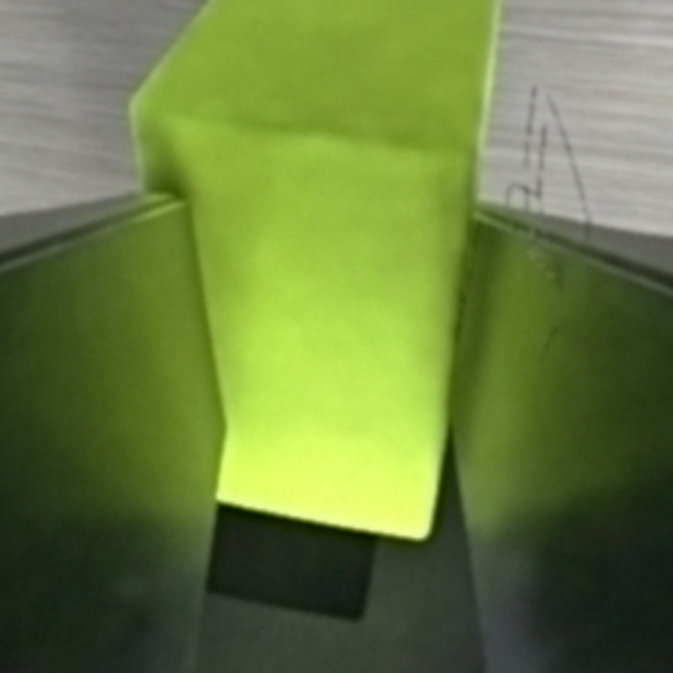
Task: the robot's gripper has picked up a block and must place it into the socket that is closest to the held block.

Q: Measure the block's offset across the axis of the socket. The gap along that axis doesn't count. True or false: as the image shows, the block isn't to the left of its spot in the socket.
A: True
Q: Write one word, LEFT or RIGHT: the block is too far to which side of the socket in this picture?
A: RIGHT
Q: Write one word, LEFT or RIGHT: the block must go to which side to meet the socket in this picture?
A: LEFT
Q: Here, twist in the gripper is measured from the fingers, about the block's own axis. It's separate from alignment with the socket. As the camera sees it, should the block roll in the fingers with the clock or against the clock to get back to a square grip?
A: against the clock
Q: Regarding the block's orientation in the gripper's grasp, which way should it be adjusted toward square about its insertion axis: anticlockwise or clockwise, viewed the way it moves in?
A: Anticlockwise
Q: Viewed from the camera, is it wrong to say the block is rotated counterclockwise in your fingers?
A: Yes
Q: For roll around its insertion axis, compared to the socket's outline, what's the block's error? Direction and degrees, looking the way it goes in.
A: Clockwise 2°
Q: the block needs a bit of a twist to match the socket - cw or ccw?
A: ccw
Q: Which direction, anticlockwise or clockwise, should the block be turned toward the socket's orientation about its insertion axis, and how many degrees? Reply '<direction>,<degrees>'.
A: anticlockwise,2
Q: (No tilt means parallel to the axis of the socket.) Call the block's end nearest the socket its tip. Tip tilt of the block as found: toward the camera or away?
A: As found, the tip is tilted 11° toward the camera.
